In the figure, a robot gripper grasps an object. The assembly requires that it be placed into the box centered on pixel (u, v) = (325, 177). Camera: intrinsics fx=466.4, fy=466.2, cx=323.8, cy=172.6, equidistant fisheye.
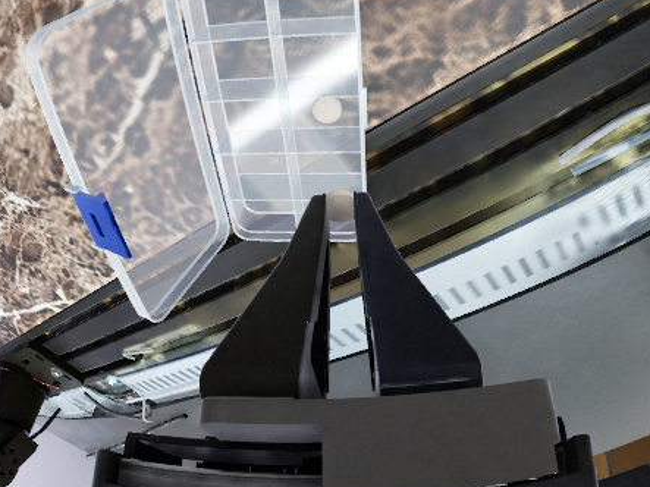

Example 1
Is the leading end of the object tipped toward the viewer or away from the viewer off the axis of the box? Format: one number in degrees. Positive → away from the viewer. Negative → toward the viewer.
+1

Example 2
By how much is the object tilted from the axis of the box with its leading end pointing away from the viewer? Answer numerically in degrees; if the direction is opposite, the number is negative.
+1

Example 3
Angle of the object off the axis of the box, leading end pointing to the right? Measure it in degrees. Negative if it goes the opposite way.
-5

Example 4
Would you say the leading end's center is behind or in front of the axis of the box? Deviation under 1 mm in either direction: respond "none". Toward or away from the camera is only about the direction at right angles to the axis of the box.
in front

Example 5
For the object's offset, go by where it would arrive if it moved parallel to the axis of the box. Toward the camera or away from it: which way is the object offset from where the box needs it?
Toward
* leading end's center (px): [340, 201]
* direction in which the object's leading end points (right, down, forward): [0.00, -0.59, 0.81]
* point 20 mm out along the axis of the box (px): [321, 208]
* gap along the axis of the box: 3.64 cm
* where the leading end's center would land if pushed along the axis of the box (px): [345, 142]
